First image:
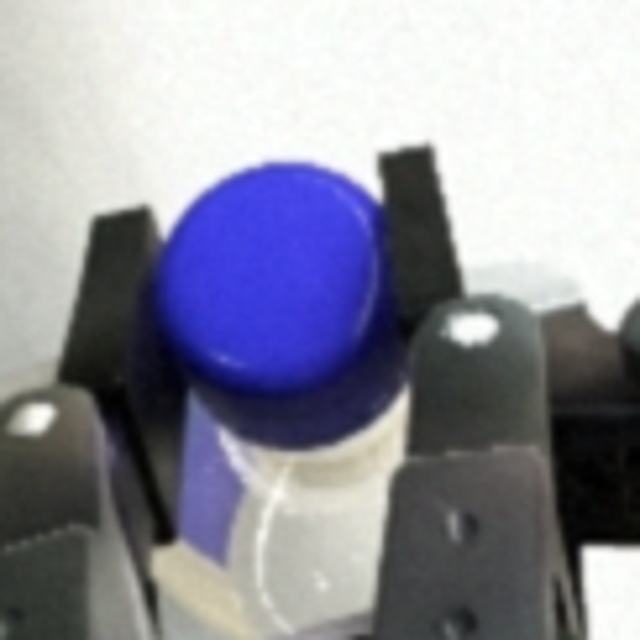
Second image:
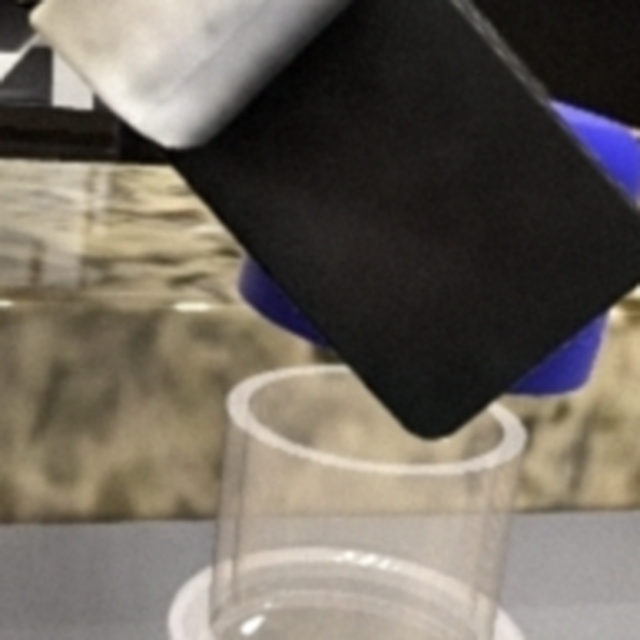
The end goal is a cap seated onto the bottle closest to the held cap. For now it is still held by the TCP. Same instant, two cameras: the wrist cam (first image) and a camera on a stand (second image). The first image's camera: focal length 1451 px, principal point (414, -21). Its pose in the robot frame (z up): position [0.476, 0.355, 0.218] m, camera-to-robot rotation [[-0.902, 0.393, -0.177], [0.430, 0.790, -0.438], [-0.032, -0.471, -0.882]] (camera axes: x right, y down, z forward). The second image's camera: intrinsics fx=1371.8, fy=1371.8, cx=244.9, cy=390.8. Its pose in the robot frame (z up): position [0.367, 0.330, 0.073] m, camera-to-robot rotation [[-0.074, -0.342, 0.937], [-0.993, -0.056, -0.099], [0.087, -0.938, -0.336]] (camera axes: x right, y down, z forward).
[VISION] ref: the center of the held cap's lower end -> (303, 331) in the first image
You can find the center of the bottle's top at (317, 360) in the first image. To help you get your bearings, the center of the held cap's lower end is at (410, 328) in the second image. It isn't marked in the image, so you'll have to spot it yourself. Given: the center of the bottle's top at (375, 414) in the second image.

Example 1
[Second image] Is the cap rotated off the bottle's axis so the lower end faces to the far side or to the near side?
Near side
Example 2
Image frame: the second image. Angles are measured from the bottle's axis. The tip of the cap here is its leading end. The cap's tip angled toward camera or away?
toward
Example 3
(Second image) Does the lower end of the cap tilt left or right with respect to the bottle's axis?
Left
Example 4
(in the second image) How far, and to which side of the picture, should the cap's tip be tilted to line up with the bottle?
8° to the right
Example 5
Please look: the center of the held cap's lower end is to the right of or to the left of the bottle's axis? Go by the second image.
Right
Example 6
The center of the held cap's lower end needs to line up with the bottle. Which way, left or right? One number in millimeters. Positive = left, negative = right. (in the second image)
2.0
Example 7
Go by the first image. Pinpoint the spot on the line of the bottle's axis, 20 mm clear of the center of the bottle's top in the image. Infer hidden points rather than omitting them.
(302, 318)
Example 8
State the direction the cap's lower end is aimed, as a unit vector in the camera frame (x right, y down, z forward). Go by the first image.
[0.10, 0.58, 0.81]
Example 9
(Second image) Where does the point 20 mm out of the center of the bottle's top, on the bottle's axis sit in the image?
(405, 179)
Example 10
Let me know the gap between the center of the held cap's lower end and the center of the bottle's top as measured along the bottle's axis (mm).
7.7
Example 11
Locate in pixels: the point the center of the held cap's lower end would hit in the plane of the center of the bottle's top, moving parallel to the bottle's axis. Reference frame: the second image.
(399, 414)
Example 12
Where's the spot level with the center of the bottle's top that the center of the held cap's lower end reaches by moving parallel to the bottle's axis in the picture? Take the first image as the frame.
(309, 346)
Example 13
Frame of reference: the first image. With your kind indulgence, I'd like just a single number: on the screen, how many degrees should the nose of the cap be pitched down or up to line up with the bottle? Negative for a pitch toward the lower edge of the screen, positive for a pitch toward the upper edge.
+7°
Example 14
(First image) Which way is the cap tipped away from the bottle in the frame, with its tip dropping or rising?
dropping
